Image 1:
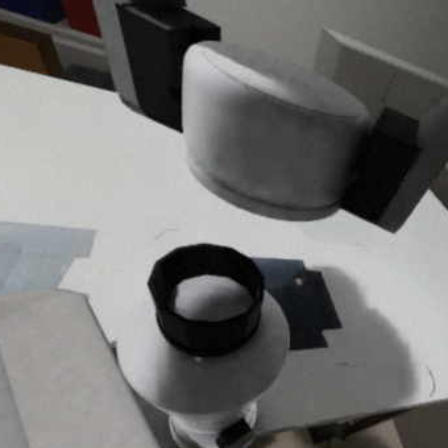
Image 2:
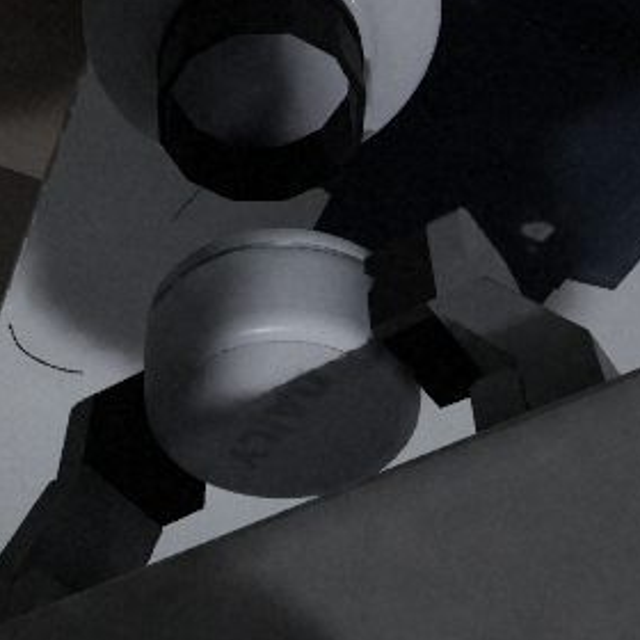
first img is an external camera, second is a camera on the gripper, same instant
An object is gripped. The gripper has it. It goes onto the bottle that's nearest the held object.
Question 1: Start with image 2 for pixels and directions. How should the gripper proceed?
Move the object 2.1 mm left and 17.8 mm to the near side. Then slide it straight on.
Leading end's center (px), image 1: (271, 173)
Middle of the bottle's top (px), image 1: (210, 279)
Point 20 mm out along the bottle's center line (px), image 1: (209, 226)
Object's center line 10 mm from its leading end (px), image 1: (279, 129)
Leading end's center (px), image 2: (278, 328)
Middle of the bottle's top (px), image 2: (260, 119)
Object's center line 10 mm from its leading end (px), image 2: (280, 376)
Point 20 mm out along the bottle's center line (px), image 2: (261, 192)
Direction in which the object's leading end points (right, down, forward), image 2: [0.07, -0.66, 0.75]
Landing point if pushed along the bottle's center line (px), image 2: (274, 205)
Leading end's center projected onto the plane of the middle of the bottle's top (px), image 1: (256, 261)
